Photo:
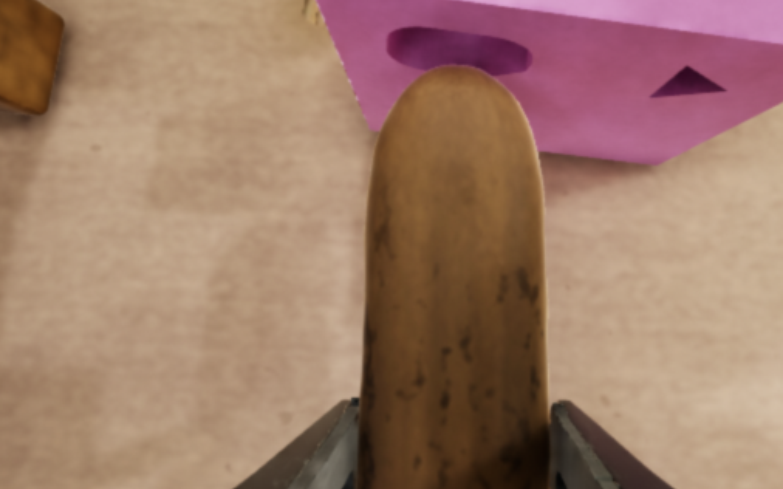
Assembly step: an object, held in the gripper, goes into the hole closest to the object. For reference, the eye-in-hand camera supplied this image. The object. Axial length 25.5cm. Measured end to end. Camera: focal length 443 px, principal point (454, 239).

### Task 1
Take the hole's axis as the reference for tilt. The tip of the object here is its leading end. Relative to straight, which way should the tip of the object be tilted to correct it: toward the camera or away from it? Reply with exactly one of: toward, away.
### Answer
toward
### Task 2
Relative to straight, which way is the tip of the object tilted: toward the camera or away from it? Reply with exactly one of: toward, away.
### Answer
away
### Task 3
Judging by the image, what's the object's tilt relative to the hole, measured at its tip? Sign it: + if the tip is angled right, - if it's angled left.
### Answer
-6°
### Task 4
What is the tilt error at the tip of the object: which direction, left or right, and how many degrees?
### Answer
Left, 6°
